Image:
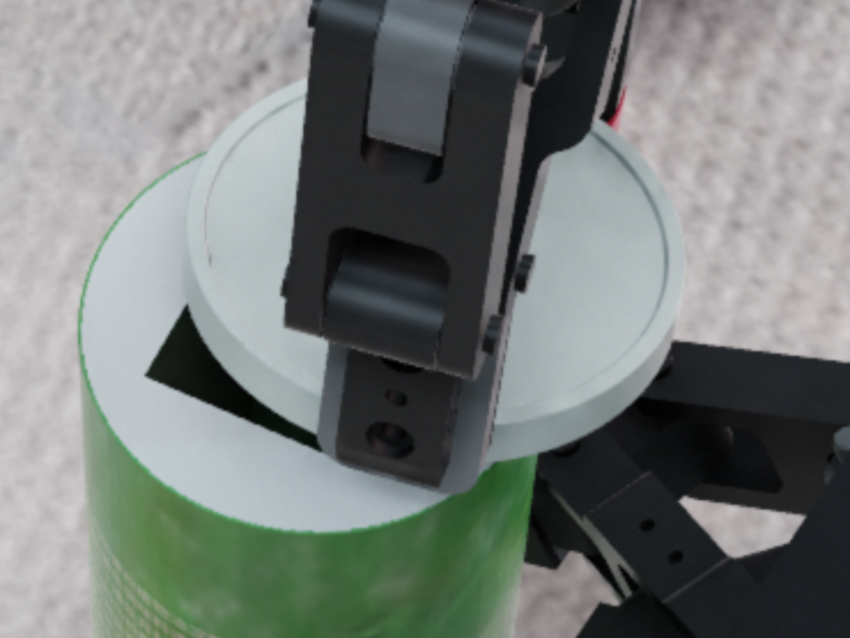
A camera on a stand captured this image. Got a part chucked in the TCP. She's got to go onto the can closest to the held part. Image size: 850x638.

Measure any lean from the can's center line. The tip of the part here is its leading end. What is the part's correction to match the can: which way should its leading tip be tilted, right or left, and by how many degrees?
Right, 3 degrees

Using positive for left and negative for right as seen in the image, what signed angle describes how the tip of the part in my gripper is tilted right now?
3°

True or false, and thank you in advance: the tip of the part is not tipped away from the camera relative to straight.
True

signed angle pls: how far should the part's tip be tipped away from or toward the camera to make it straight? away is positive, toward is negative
+11°

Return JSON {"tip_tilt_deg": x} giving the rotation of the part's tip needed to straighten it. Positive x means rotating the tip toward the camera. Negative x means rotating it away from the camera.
{"tip_tilt_deg": -11}

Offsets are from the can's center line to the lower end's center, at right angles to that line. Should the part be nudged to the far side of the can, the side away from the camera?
No

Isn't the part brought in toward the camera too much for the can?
No

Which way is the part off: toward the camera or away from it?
Away from the camera, 4.5 mm.

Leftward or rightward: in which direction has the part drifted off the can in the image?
Rightward

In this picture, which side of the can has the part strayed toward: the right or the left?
It has strayed toward the right.

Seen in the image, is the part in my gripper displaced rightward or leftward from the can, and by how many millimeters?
Rightward, 15.3 mm
